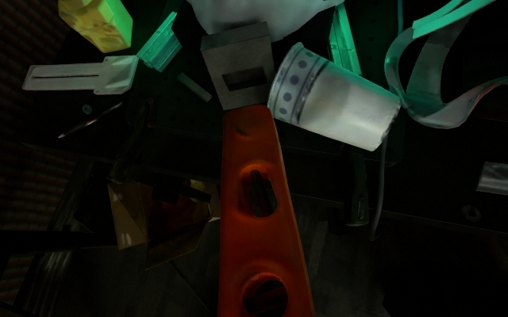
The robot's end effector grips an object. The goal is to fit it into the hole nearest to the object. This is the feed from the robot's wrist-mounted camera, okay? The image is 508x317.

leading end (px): (248, 114)
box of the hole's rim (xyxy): [221, 66, 267, 91]
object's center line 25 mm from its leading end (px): (250, 136)
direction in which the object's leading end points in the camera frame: [-0.08, -0.78, 0.62]
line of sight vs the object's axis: 41 degrees
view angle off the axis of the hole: 33 degrees
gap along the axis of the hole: 48.7 mm
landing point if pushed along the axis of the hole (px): (245, 79)
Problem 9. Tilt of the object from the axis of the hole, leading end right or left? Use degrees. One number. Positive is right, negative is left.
0
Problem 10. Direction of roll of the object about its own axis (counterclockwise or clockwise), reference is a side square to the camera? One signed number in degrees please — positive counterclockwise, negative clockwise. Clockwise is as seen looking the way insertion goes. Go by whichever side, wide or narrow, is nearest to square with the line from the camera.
7
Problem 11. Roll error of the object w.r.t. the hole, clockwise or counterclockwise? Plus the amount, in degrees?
0 degrees
